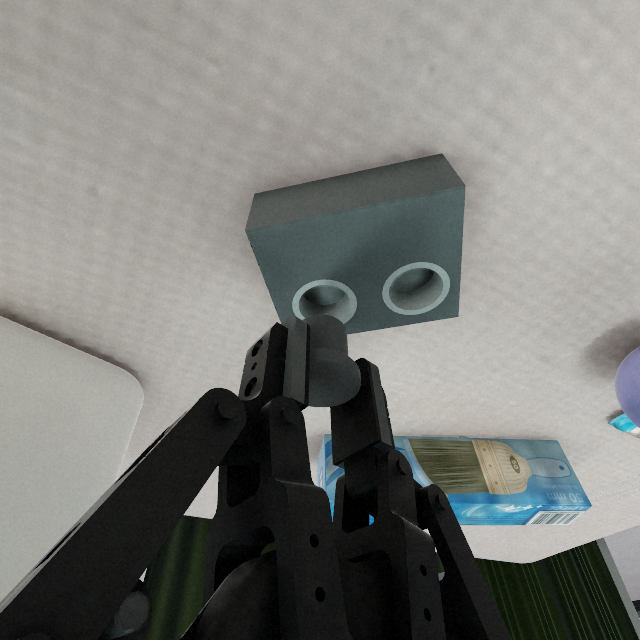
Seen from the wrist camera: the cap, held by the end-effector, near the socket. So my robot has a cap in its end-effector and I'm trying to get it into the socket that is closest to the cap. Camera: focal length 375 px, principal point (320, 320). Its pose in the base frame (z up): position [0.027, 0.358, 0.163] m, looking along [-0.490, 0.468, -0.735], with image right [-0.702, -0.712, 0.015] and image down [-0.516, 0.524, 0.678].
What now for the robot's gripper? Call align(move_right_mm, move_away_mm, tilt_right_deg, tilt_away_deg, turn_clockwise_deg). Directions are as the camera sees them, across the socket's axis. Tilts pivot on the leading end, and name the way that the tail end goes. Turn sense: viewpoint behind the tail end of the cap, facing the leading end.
align(1.7, 1.7, 3, -2, 0)

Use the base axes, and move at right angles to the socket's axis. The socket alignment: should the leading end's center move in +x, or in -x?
-x

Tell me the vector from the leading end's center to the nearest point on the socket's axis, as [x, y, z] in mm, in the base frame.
[-2.4, -0.1, 0.0]

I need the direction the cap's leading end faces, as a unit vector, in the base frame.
[0.00, -0.07, -1.00]

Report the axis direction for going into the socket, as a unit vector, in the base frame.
[0.00, 0.00, -1.00]

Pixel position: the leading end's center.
(321, 330)

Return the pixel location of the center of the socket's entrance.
(324, 305)

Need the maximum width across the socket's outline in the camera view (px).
52 px

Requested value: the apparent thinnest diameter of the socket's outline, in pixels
39 px

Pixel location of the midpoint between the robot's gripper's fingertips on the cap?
(320, 365)

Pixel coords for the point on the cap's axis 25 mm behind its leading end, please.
(319, 380)

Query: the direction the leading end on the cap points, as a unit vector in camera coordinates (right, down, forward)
[0.03, -0.71, 0.70]

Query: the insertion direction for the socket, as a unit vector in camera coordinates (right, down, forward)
[-0.02, -0.68, 0.74]

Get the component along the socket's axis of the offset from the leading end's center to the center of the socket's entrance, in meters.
0.018 m

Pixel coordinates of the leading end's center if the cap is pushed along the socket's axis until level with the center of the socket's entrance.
(320, 303)

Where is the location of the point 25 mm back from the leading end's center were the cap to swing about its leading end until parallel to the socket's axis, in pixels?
(322, 378)

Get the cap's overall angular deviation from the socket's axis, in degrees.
4°
